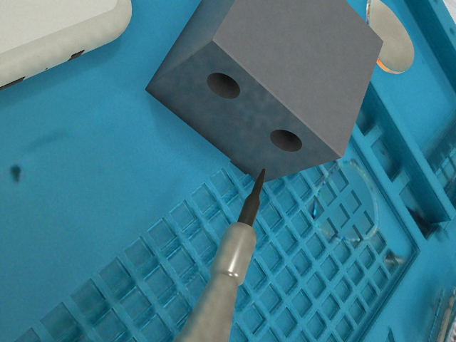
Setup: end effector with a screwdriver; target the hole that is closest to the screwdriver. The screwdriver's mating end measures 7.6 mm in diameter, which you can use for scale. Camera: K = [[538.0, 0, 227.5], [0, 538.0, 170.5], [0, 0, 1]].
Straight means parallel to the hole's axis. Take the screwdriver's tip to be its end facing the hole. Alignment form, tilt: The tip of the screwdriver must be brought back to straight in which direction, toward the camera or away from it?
The tip must be brought back 5° toward the camera.

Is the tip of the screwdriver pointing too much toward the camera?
No

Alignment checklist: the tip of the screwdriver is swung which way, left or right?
left

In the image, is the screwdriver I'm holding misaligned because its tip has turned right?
No

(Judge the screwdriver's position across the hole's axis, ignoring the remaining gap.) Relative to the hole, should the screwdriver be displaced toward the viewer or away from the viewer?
Toward the viewer

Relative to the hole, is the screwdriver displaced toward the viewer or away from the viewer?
Away from the viewer

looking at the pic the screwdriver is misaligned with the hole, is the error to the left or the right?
to the left
